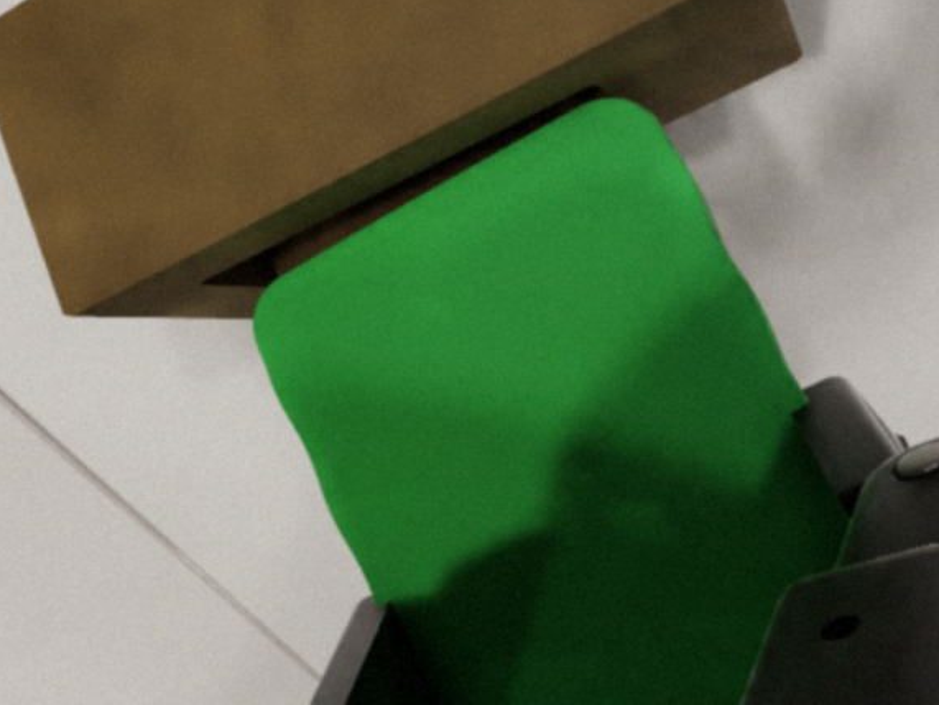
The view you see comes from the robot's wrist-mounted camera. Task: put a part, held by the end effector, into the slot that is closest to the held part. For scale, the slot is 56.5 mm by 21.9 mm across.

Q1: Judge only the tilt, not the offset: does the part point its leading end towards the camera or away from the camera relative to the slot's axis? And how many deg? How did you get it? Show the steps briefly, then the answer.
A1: Leading end at (446, 202)
50 mm back along its center line: (630, 569)
If it were straight, that would be at (600, 581)
The difference has a component of 0.9 px towards the camera
At about 0.89 px/mm, that's 0.9 / 0.89 = 1.0 mm
Its back end leans asin(1.0 / 50) = 1° that way, so its leading end points away from the camera
=> away, 1 degree
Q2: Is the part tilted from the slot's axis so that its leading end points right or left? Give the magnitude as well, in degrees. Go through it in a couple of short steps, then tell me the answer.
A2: Leading end at (446, 202)
50 mm back along its center line: (630, 569)
If it were straight, that would be at (600, 581)
The difference has a component of 32.8 px right
At about 8.43 px/mm, that's 32.8 / 8.43 = 3.9 mm
Its back end leans asin(3.9 / 50) = 4° that way, so its leading end points left
=> left, 4 degrees
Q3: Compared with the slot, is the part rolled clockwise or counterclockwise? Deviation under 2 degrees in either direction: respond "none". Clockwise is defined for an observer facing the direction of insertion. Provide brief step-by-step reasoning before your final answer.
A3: Across its leading end, its midline runs from (285, 293) to (620, 104)
Matched to the slot, that would run from (292, 294) to (616, 100)
So it's rolled about 5° clockwise
=> clockwise
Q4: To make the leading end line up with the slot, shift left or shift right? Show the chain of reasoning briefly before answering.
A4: Leading end at (446, 202), slot at (416, 198)
Gap along the axis ≈ 2.6 mm
Pushed straight in, it lands at (438, 183)
Its miss has a component of 26.0 px right
Scale that way ≈ 7.86 px/mm
Offset = 26.0 / 7.86 = 3.3 mm
=> left
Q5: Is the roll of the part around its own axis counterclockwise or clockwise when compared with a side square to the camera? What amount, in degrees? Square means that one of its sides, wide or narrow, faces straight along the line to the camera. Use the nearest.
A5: counterclockwise, 10 degrees
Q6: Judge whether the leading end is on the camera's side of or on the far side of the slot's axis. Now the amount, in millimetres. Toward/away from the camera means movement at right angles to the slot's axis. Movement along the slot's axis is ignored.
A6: camera's side, 3.0 mm
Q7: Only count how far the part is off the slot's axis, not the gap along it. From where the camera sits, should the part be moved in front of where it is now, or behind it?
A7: behind
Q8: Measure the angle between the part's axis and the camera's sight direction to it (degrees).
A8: 76 degrees
